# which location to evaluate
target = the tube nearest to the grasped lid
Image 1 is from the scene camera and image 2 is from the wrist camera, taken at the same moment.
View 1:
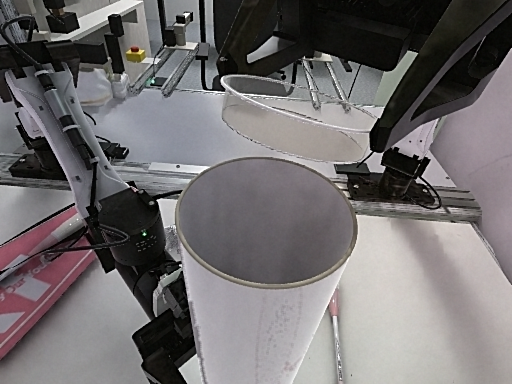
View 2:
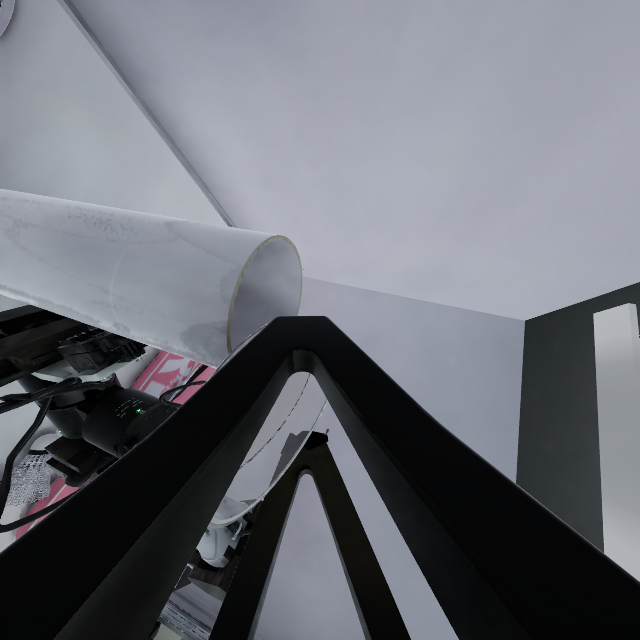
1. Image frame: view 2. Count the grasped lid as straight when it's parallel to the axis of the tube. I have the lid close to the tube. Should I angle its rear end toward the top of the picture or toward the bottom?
Top
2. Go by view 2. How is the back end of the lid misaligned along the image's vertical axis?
Tilted down
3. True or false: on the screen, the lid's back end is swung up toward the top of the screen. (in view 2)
False
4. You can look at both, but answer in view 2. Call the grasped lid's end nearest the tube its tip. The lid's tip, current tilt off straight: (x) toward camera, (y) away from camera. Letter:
y
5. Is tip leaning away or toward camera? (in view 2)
away
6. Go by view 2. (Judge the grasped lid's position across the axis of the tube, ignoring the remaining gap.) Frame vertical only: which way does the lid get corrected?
Toward the top
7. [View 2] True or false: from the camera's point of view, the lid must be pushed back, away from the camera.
True
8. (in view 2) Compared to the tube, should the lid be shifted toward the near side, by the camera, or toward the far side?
Toward the far side, 11.6 mm.
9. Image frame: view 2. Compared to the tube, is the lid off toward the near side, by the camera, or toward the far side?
Toward the near side, 11.6 mm.
